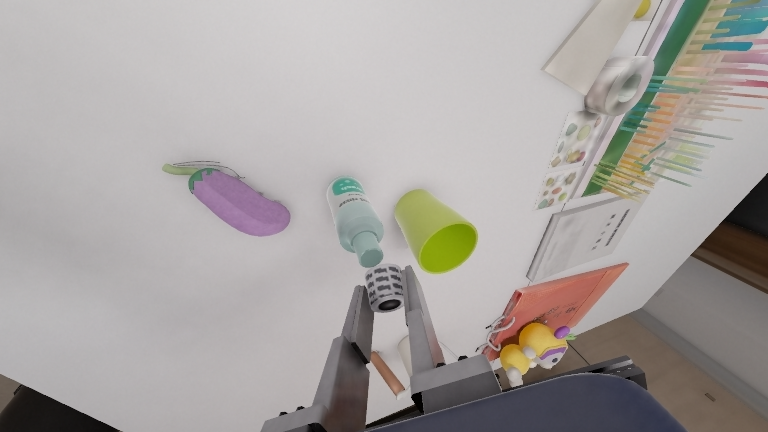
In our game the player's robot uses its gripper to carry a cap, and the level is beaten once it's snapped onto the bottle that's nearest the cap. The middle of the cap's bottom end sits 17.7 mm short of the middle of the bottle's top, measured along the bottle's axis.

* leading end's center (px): [383, 274]
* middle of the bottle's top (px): [371, 258]
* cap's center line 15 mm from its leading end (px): [387, 293]
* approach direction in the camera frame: [-0.31, -0.53, 0.79]
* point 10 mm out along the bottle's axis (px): [374, 267]
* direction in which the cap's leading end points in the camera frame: [-0.19, -0.70, 0.69]
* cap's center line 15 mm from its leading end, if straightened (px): [389, 290]
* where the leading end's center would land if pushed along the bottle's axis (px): [376, 258]

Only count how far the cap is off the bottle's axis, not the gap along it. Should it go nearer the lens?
Yes

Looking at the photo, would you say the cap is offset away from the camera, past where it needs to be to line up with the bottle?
Yes

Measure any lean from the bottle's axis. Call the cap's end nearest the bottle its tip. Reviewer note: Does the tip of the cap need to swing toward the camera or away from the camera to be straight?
The tip needs to swing 9° away from the camera.

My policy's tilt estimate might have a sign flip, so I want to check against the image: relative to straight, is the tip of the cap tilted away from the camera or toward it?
The tip is tilted toward the camera.

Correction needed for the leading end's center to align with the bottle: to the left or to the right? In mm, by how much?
left, 3.6 mm

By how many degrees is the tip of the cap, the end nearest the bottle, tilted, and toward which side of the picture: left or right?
9° to the right

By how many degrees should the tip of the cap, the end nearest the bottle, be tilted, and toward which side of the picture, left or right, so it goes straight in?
9° to the left
